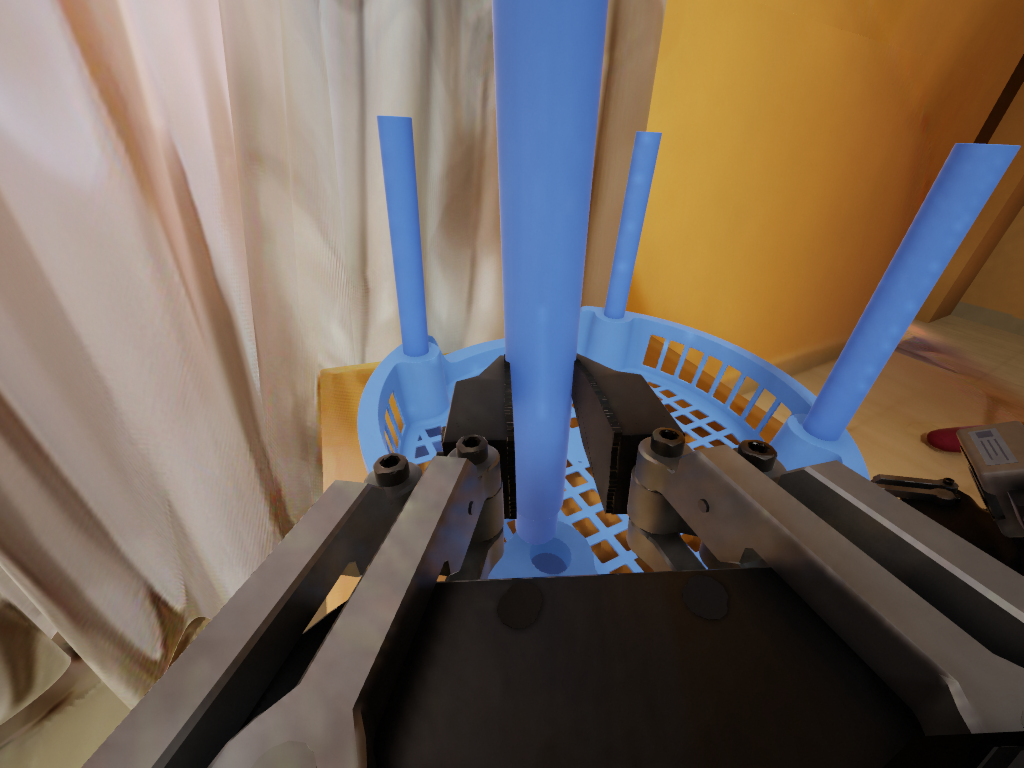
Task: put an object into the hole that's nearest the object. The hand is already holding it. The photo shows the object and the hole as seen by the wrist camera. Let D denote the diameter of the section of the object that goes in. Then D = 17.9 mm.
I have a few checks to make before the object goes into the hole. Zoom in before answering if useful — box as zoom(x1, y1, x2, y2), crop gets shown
zoom(400, 400, 630, 630)
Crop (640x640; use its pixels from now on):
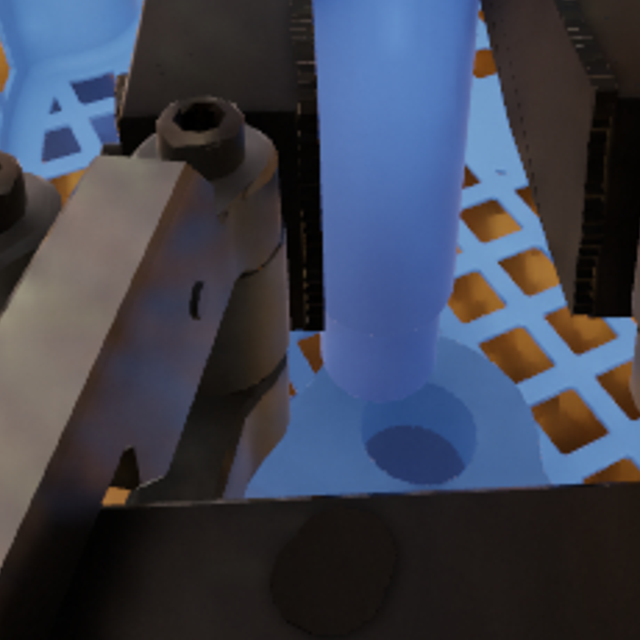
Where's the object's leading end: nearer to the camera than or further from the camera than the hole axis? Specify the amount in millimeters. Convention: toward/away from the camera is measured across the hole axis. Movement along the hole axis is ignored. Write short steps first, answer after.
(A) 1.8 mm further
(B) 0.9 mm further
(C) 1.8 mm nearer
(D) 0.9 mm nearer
Bottom at x=378, y=352, hole at x=418, y=430
Gap along the axis ≈ 14.7 mm
Pushed straight in, it lands at x=372, y=411
Its miss has a component of 9.5 px further from the camera
Scale that way ≈ 5.4 px/mm
Offset = 9.5 / 5.4 = 1.8 mm
=> A
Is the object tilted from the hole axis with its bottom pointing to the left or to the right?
right
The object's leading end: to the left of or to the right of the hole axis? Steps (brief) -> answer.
Bottom at x=378, y=352, hole at x=418, y=430
Gap along the axis ≈ 14.7 mm
Pushed straight in, it lands at x=372, y=411
Its miss has a component of 48.7 px to the left
Scale that way ≈ 6.23 px/mm
Offset = 48.7 / 6.23 = 7.8 mm
=> left
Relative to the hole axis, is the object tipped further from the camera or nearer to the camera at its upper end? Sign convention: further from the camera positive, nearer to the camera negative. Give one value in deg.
-6
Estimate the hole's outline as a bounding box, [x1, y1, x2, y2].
[360, 380, 476, 484]
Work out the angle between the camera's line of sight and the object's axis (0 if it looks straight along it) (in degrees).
33 deg
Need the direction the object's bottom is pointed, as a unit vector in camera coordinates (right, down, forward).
[0.02, 0.79, 0.61]
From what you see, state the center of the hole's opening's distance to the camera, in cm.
19.6 cm
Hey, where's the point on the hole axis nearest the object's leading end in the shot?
x=427, y=371
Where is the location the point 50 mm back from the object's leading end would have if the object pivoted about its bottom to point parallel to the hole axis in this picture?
x=407, y=105
